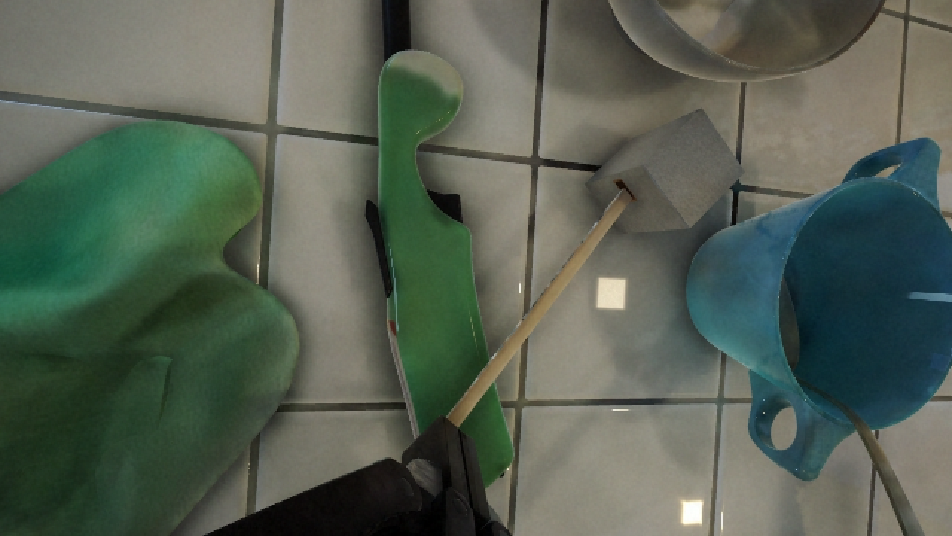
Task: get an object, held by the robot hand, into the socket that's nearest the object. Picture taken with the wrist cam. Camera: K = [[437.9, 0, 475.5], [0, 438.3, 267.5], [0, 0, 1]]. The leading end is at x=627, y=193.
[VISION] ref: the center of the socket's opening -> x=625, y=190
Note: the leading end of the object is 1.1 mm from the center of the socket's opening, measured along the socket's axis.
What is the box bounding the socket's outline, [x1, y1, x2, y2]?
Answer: [614, 180, 635, 200]

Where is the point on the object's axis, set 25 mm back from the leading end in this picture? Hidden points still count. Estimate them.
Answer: x=593, y=237

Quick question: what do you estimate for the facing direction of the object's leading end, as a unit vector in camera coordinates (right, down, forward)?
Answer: [0.62, -0.75, 0.21]

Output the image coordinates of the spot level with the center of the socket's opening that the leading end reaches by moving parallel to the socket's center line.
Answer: x=629, y=191

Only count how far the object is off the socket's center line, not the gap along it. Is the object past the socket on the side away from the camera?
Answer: No

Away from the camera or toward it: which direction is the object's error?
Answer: Toward the camera.

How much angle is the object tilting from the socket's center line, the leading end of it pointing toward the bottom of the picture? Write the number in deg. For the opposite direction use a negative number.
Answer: -8

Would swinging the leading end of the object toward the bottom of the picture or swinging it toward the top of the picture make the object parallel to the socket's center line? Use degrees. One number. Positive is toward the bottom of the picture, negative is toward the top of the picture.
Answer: 8

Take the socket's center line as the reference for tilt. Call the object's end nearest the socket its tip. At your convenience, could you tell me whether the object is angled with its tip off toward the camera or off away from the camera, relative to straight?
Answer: Away

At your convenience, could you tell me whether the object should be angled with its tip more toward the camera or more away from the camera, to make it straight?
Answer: Toward

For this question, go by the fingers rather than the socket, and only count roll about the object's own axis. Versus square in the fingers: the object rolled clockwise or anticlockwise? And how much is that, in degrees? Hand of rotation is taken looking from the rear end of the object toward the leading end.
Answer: Unclear from this view: probably between 25° clockwise and 19° anticlockwise. A closer look or another angle would help.

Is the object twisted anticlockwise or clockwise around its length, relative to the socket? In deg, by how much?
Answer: Can't tell exactly from this view: somewhere between 39° clockwise and 6° anticlockwise. I'd look again from closer, or from another side.
